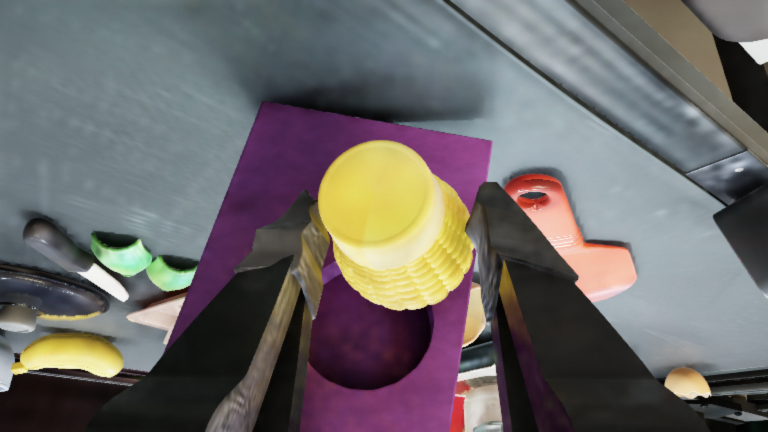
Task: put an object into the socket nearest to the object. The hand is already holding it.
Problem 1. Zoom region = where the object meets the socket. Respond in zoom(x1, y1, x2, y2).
zoom(160, 72, 520, 432)
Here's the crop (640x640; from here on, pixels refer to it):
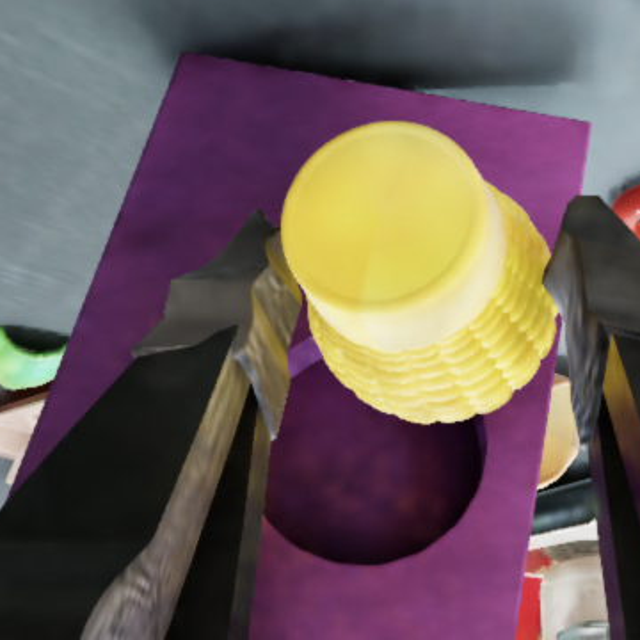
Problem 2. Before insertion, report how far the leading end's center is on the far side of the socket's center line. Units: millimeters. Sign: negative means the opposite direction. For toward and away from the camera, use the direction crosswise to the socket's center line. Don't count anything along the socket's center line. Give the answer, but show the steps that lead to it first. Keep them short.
Leading end at (440, 306), socket at (364, 438)
Gap along the axis ≈ 16.9 mm
Pushed straight in, it lands at (436, 344)
Its miss has a component of 93.6 px away from the camera
Scale that way ≈ 5.56 px/mm
Offset = 93.6 / 5.56 = 16.8 mm
Answer: 16.8
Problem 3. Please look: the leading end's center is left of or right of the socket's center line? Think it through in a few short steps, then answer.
Leading end at (440, 306), socket at (364, 438)
Gap along the axis ≈ 16.9 mm
Pushed straight in, it lands at (436, 344)
Its miss has a component of 71.3 px right
Scale that way ≈ 5.8 px/mm
Offset = 71.3 / 5.8 = 12.3 mm
Answer: Right
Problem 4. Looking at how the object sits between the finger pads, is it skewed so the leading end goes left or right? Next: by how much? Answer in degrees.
Right, 9°
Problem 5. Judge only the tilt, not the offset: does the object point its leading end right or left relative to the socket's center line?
Right
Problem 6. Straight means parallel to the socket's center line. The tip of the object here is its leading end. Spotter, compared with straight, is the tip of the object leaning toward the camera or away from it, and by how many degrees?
Away from the camera, 6°
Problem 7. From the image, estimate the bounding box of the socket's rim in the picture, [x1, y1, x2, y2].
[241, 324, 486, 565]
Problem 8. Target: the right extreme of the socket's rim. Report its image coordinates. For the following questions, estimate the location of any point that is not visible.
(487, 438)
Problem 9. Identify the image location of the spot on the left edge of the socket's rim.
(241, 437)
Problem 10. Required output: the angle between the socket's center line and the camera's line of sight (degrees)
16°
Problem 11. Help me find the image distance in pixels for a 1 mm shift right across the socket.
5.9
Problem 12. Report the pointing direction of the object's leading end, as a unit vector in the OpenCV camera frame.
[0.23, 0.34, 0.91]
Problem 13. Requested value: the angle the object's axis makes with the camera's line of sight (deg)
20°
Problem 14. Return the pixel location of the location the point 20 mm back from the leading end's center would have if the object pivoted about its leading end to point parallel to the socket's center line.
(445, 251)
